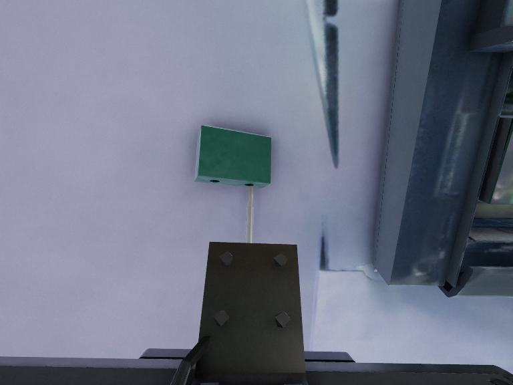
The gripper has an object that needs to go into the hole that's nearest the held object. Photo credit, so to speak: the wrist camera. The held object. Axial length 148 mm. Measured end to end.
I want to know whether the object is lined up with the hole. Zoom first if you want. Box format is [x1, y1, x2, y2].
[210, 150, 310, 250]
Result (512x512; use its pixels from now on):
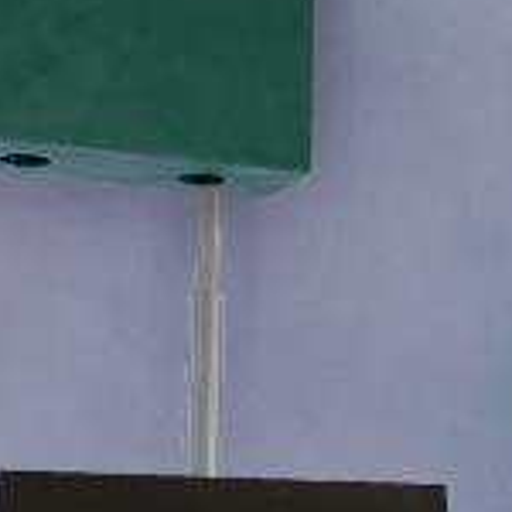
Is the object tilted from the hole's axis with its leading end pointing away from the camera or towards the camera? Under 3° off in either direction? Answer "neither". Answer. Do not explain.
away
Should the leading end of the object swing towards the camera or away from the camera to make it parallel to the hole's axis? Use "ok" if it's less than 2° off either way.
towards
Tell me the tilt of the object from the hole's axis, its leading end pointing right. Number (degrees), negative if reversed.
0
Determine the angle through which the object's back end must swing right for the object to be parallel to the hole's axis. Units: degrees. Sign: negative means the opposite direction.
0
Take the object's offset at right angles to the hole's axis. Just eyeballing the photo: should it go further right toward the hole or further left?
It should go further left.
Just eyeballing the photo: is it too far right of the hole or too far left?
It's too far right.
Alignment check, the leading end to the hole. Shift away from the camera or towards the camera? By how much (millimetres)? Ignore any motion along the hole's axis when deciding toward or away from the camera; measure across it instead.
towards, 2.0 mm
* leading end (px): (210, 190)
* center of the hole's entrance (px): (201, 179)
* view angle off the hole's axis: 76°
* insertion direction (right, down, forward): [0.02, -0.98, 0.21]
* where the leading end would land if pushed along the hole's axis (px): (210, 183)
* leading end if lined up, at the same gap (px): (201, 186)
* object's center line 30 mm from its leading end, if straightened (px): (204, 410)
